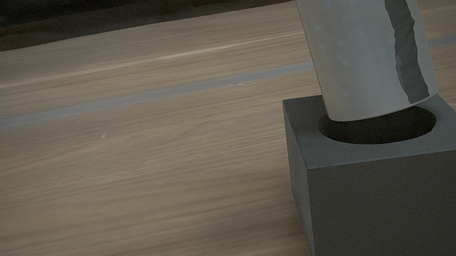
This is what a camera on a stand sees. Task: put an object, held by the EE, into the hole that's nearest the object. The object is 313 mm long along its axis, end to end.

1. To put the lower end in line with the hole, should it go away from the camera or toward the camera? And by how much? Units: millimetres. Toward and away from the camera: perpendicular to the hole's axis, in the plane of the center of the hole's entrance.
toward, 0.6 mm
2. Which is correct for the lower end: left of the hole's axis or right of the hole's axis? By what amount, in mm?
right, 3.1 mm
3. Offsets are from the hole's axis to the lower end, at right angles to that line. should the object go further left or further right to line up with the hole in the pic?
further left
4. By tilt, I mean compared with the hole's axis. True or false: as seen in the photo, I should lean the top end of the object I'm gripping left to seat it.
False
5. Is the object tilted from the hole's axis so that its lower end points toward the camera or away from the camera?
toward
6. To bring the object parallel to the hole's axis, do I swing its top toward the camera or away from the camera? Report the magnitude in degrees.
toward, 8°
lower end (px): (382, 104)
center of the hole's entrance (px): (376, 122)
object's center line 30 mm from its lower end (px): (363, 33)
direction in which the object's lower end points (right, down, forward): [0.29, 0.94, 0.17]
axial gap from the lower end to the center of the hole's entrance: 7.3 mm
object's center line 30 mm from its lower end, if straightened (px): (378, 32)
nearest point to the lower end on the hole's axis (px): (375, 105)
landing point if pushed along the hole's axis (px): (383, 121)
